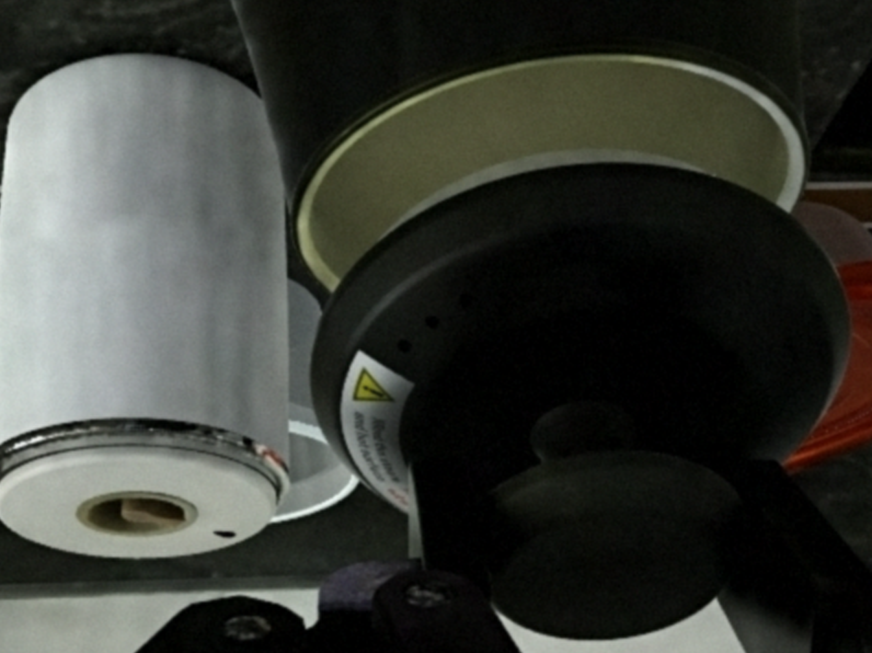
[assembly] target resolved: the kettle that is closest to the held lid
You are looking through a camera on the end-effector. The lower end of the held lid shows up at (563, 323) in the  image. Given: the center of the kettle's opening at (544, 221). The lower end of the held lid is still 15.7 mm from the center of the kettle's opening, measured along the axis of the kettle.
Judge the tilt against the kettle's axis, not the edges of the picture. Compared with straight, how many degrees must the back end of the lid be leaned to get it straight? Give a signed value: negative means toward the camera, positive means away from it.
+16°
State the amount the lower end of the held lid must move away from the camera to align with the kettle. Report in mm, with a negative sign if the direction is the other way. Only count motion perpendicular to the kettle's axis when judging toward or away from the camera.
-5.6
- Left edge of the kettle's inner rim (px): (313, 259)
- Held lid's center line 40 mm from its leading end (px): (600, 533)
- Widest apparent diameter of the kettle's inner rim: 487 px
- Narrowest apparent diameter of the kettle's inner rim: 261 px
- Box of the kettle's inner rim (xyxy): [309, 64, 790, 332]
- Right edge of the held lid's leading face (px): (790, 287)
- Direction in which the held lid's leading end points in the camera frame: [0.01, -0.72, 0.70]
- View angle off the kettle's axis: 58 deg
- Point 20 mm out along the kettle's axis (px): (561, 331)
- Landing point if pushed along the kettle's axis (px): (550, 239)
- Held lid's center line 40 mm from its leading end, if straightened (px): (601, 569)
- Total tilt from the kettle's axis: 16 deg
